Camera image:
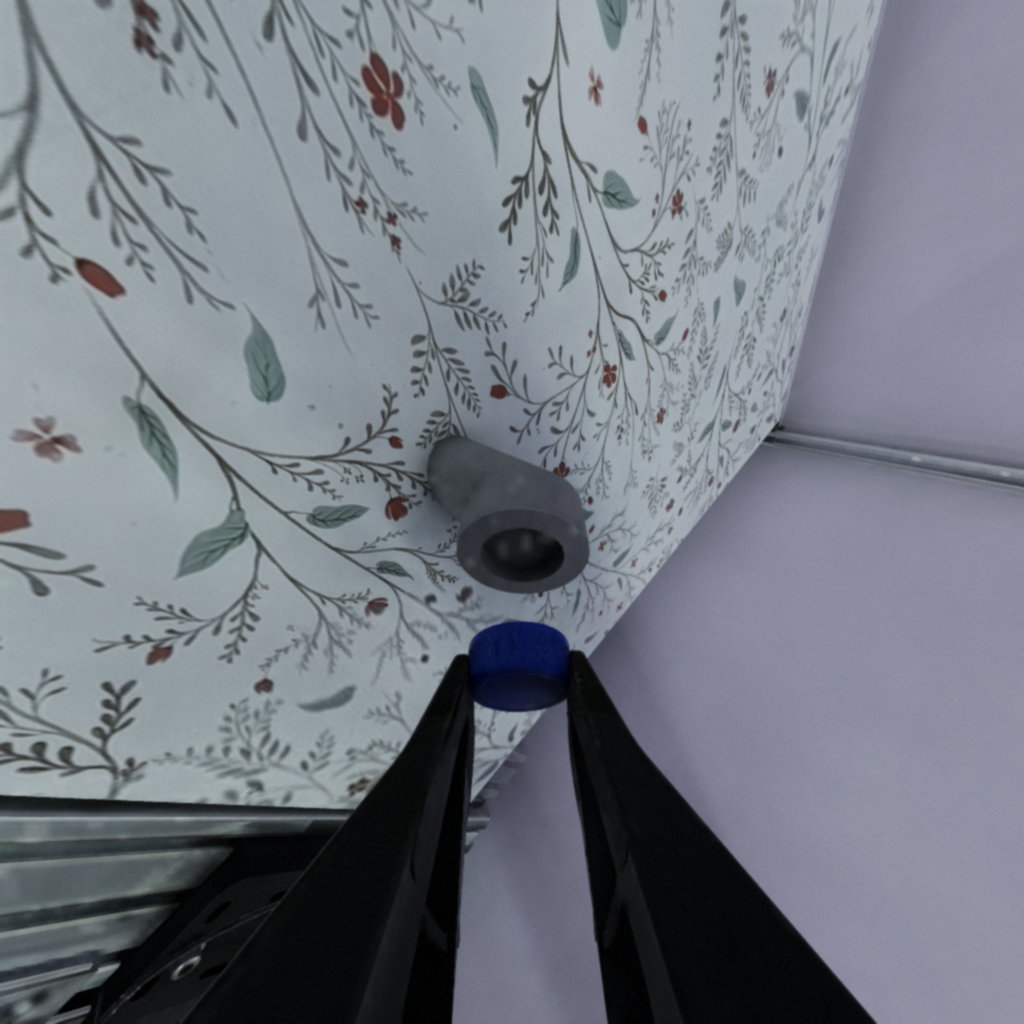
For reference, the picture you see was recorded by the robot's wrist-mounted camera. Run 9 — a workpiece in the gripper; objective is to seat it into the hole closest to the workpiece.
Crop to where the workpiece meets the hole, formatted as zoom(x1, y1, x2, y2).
zoom(420, 480, 720, 780)
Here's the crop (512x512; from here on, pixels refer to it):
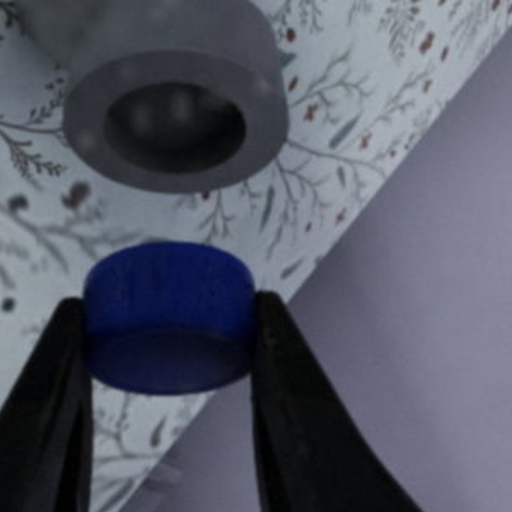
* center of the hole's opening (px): (173, 132)
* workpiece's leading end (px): (168, 289)
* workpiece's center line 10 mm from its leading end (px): (170, 348)
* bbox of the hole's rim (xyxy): [102, 82, 245, 173]
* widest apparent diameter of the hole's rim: 144 px
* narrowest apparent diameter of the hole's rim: 91 px
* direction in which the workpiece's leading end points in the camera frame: [-0.01, -0.63, 0.78]
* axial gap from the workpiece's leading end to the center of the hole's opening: 35 mm
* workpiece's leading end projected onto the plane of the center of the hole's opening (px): (173, 133)

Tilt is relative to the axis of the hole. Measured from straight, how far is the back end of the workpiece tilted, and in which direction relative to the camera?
5°, toward the camera

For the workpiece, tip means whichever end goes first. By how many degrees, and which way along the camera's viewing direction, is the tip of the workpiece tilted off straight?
5° away from the camera

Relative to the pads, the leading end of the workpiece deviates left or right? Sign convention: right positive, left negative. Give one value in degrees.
0
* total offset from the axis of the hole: 1 mm
